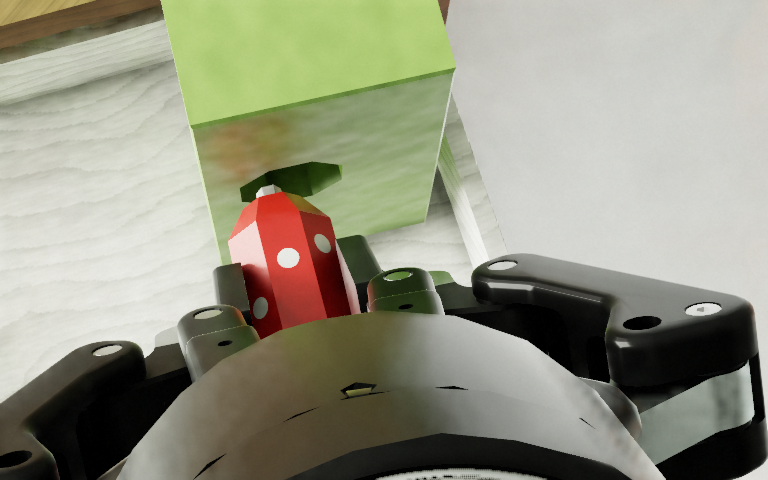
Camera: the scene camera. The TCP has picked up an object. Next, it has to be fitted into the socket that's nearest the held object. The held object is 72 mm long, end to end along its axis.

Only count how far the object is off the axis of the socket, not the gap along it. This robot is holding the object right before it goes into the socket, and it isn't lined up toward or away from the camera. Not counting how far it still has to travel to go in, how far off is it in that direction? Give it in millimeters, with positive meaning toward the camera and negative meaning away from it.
+3.4 mm

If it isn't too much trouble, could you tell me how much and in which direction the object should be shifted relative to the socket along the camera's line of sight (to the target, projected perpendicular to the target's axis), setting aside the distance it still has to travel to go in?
3.4 mm away from the camera

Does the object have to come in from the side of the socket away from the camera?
No

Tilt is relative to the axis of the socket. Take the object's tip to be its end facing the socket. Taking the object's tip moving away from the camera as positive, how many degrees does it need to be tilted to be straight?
-9°

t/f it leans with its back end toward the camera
true

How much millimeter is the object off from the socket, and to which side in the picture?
5.3 mm to the left

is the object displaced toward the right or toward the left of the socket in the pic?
toward the left
